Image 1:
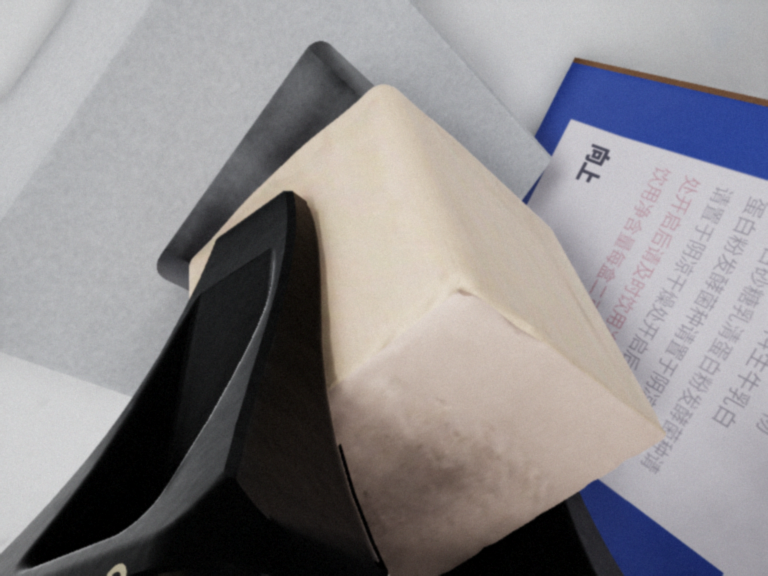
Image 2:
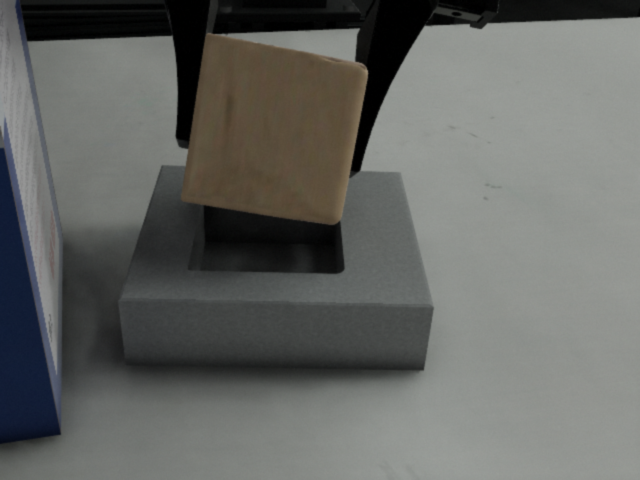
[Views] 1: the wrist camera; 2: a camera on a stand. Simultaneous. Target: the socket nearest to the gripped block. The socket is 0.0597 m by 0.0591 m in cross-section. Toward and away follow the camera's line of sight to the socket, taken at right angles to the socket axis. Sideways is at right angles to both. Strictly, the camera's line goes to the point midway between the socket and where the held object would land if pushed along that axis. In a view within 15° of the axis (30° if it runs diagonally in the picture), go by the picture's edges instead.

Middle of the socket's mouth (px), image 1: (327, 218)
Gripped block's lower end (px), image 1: (374, 243)
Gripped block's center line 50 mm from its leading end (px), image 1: (426, 423)
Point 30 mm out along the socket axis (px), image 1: (401, 277)
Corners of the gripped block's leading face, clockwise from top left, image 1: (180, 259), (380, 68), (552, 228), (369, 369)
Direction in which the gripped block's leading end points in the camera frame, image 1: [-0.19, -0.67, 0.72]
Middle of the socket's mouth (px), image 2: (268, 230)
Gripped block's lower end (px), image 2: (260, 204)
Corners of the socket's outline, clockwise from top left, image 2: (203, 193), (338, 197), (345, 274), (187, 270)
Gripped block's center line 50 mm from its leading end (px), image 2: (281, 78)
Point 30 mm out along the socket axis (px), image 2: (269, 165)
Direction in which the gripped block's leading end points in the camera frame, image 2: [-0.18, 0.97, 0.16]
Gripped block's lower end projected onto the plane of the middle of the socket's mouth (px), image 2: (260, 233)
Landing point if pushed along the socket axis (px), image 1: (342, 218)
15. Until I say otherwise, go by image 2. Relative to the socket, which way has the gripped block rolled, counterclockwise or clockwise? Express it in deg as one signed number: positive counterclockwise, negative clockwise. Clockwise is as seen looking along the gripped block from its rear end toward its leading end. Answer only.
1
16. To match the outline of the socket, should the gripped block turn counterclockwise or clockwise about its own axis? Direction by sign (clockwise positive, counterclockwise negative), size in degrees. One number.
1
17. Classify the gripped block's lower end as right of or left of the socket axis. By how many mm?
Left, 3.5 mm
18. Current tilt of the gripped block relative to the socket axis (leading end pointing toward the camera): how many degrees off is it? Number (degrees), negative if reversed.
22
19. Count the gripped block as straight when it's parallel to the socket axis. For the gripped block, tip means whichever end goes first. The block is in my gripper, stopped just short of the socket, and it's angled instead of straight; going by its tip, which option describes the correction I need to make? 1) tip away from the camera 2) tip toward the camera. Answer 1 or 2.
1
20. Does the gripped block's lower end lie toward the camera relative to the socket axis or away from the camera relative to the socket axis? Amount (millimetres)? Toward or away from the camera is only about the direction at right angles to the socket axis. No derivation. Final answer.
Toward, 1.9 mm
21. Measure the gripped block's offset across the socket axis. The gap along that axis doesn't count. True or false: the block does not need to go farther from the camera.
False
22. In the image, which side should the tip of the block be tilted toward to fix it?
Right
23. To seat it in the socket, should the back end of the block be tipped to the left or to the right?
left
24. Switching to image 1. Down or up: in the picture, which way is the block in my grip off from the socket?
up
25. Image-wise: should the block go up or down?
Down
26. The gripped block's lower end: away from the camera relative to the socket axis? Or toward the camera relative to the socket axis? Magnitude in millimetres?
Away, 3.4 mm
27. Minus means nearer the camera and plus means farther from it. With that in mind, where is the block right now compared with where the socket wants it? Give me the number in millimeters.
+3.4 mm
